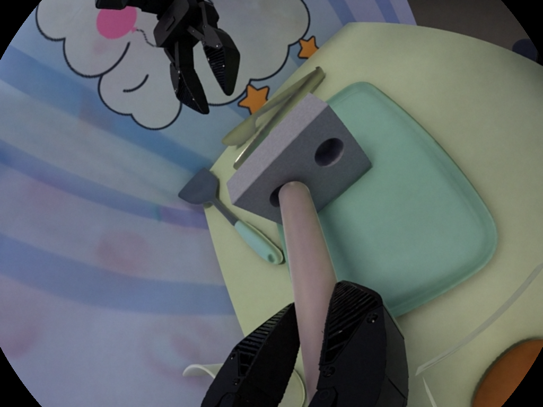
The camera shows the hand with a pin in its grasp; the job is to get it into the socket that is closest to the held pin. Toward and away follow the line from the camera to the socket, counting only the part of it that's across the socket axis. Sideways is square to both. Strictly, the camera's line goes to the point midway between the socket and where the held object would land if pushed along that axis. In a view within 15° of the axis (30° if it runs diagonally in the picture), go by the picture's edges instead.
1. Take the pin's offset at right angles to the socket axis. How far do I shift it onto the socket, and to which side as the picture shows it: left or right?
8.8 mm to the left
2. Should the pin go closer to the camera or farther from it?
Farther
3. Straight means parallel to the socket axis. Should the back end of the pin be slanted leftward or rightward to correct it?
It should be slanted rightward.
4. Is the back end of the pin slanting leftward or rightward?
It slants leftward.
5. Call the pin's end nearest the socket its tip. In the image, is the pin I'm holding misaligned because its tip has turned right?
Yes
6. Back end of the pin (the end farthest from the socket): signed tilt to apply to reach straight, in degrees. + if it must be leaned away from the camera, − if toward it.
12°
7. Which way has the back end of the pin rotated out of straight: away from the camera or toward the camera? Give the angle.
Toward the camera, 12°
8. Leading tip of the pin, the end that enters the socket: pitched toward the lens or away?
Away
